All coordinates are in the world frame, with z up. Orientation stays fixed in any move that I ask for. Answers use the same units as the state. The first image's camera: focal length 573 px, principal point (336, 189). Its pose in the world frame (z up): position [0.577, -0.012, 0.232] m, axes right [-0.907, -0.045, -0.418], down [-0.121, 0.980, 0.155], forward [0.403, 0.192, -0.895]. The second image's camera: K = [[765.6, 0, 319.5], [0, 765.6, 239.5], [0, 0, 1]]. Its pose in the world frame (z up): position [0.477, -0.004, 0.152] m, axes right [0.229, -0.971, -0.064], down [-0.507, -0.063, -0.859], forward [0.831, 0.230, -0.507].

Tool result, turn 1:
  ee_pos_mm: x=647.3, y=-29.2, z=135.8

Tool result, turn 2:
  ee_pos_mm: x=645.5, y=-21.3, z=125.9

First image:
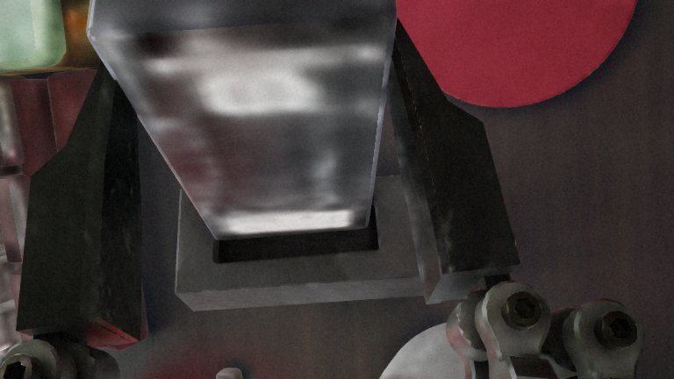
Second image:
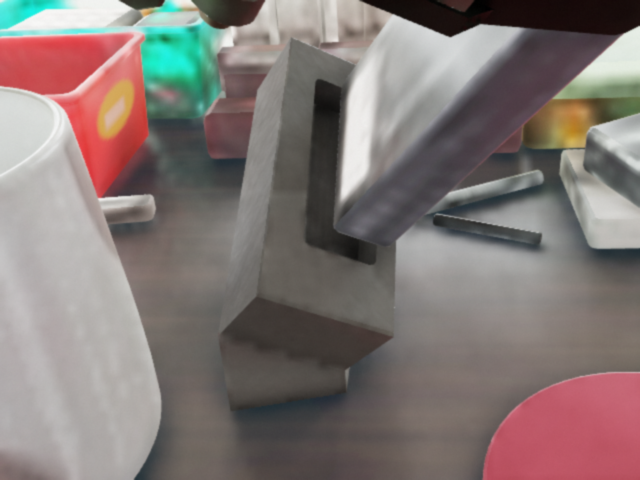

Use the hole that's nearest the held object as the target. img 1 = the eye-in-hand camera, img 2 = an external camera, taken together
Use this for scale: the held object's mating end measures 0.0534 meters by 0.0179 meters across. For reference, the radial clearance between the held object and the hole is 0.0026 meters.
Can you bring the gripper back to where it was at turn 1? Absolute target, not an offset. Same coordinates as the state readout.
x=647.3, y=-29.2, z=135.8
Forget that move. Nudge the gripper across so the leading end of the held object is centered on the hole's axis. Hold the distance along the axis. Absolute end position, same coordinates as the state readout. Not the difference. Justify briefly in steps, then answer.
Now at x=645.5, y=-21.3, z=125.9
Move by x=-2.7, y=3.5, z=1.6
x: 645.5 - 2.7 = 642.8
y: -21.3 + 3.5 = -17.8
z: 125.9 + 1.6 = 127.5
Final answer: x=642.8, y=-17.8, z=127.5
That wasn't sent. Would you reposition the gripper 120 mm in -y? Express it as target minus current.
x=0.0, y=-120.0, z=0.0
